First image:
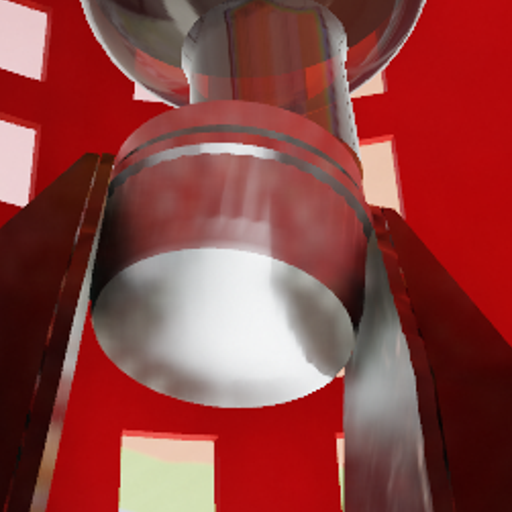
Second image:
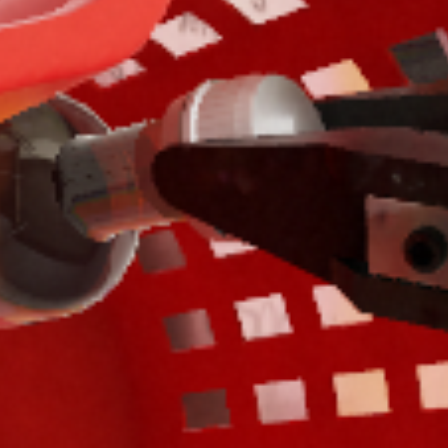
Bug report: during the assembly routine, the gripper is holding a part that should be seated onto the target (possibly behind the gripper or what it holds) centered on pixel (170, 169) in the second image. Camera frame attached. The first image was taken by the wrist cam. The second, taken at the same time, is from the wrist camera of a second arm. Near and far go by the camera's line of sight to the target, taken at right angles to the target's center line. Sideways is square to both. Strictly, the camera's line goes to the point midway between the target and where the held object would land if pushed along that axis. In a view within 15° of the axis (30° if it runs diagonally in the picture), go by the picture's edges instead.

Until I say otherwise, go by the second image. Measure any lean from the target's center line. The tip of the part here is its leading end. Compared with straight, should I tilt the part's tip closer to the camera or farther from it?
Farther from the camera.

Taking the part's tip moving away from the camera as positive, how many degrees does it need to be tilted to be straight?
8.2°

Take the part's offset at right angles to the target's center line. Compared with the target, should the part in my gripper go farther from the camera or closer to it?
It should go closer to the camera.

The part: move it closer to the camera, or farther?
Closer

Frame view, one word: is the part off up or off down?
down

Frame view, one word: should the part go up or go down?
up

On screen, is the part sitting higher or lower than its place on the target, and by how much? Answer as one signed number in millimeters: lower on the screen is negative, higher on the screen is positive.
-1.0 mm
